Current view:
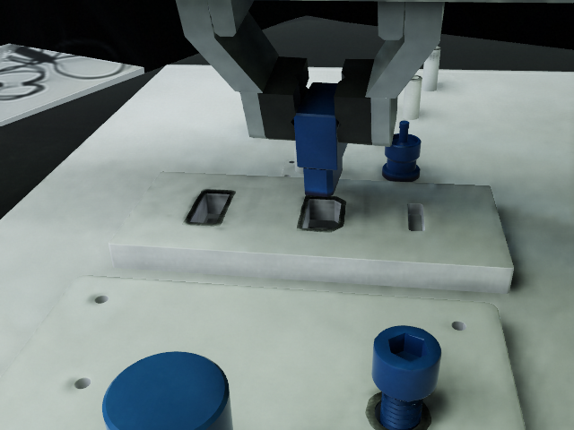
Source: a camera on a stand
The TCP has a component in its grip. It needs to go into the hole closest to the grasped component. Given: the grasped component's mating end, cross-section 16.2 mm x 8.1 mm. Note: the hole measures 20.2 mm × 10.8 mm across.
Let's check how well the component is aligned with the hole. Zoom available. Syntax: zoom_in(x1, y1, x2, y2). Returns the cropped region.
zoom_in(200, 70, 440, 310)
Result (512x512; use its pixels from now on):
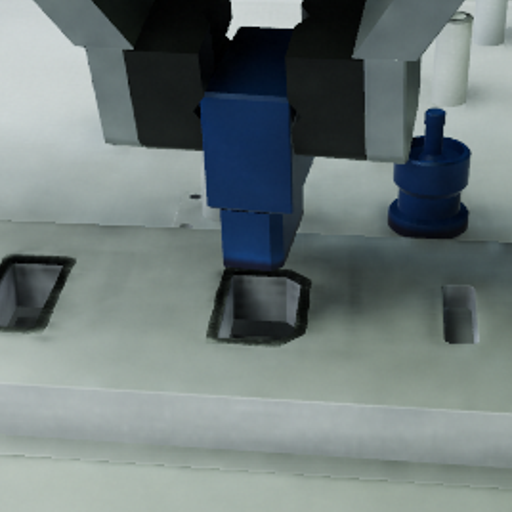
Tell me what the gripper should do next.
Swing the component's upper end 2° to the right and 6° away from the viewer, pivoting on its bottom. Twist it 7° anticlockwise, as seen from its upper end. Move the component 0.6 cm away from the viewer. Then guide it straight in.
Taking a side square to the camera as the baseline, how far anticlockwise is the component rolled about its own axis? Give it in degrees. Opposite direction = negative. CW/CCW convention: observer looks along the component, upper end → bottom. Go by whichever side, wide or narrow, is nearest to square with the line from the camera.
-14
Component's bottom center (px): (265, 236)
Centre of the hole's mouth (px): (261, 304)
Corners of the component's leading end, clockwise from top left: (250, 204), (305, 209), (281, 272), (223, 266)
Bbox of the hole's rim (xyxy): [218, 271, 300, 339]
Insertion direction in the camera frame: [0.03, 0.87, 0.50]
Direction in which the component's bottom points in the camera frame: [0.07, 0.81, 0.59]
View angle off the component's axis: 57°
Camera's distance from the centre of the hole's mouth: 19.8 cm
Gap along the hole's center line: 1.4 cm
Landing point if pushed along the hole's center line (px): (265, 323)
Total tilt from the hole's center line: 7°
